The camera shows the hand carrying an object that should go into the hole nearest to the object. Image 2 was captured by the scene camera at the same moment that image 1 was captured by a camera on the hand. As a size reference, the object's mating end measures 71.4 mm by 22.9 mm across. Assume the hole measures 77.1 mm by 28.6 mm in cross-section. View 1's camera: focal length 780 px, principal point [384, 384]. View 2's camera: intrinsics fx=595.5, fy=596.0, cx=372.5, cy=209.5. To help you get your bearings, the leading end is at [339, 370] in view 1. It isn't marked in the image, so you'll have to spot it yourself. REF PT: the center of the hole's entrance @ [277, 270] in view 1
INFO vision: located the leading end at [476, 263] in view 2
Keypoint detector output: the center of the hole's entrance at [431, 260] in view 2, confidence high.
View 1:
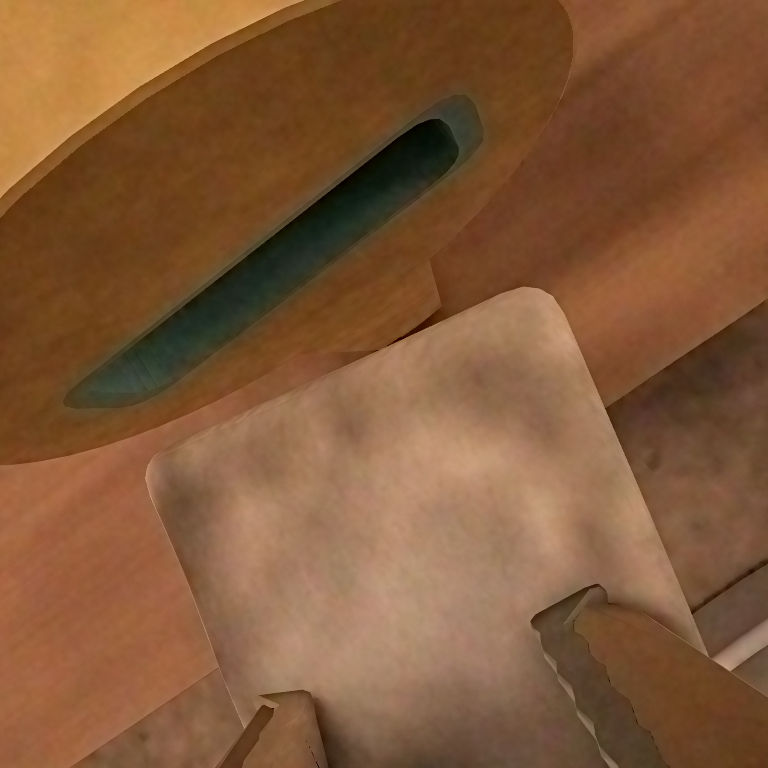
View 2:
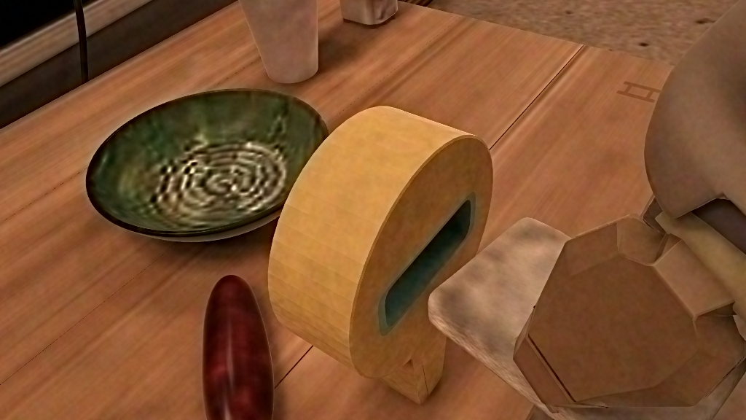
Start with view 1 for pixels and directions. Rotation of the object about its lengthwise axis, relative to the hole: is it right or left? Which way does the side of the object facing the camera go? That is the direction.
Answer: left
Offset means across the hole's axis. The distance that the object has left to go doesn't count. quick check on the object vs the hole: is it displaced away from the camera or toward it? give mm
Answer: toward the camera, 11 mm
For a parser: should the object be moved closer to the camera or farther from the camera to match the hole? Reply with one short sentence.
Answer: It should be moved farther from the camera.
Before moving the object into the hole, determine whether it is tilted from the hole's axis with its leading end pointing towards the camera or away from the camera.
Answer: towards
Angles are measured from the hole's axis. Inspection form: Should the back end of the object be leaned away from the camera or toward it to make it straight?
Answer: The back end should be leaned 4° toward the camera.
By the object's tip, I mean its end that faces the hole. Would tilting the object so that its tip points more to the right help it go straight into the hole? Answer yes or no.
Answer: no
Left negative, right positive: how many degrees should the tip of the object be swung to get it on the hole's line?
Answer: -11°
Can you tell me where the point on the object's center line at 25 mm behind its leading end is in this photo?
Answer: [399, 515]
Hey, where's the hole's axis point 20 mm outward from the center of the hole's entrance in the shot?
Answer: [337, 361]
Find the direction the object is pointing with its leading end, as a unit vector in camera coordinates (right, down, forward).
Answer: [-0.38, -0.92, 0.09]
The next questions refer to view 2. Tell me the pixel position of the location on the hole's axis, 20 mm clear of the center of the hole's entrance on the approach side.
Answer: [466, 277]
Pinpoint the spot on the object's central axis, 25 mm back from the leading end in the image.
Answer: [520, 293]
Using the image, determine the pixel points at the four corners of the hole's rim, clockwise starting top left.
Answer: [471, 194], [469, 233], [387, 332], [383, 294]
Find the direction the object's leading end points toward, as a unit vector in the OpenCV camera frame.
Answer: [-0.67, -0.48, 0.56]
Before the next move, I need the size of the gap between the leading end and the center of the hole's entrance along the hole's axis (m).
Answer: 0.024
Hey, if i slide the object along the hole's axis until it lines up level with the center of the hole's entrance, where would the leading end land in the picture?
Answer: [433, 243]
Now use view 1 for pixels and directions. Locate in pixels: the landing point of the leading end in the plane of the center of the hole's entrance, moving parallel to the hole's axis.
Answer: [262, 253]
